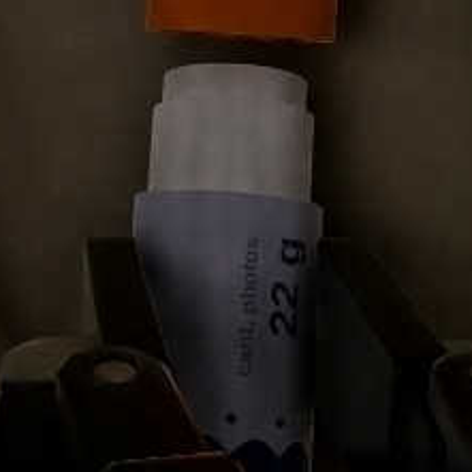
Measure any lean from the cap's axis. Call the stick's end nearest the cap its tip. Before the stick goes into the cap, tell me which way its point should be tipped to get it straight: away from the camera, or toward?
Toward
